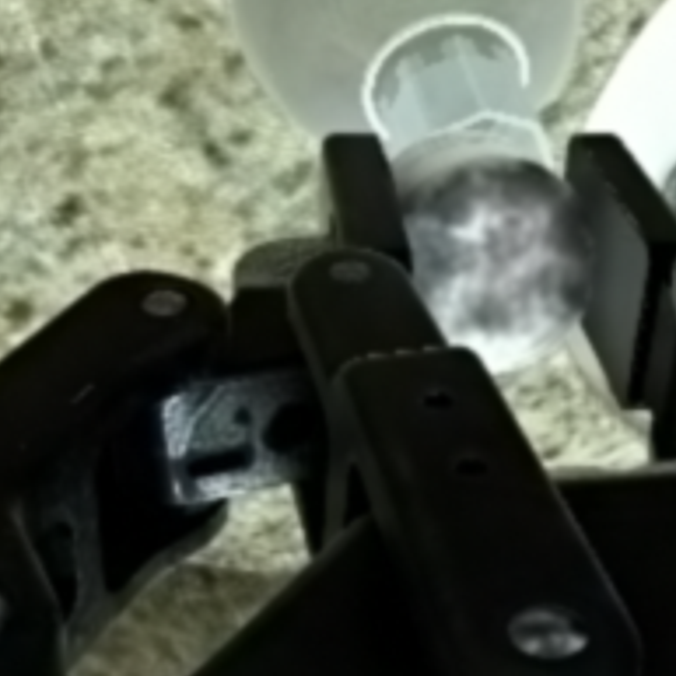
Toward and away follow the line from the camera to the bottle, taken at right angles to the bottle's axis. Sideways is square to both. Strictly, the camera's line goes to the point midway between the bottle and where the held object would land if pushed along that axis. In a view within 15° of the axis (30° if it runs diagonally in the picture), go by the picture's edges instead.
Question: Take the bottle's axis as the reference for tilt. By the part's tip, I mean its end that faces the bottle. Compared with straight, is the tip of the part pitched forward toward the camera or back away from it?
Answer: The tip is pitched back away from the camera.
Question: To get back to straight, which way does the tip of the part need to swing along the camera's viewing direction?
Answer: Toward the camera
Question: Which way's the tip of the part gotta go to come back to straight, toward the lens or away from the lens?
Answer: Toward
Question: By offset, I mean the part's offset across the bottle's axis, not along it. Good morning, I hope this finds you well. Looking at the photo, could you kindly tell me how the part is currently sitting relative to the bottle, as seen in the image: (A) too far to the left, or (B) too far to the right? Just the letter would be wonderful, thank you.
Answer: A
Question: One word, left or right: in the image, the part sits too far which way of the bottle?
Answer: left
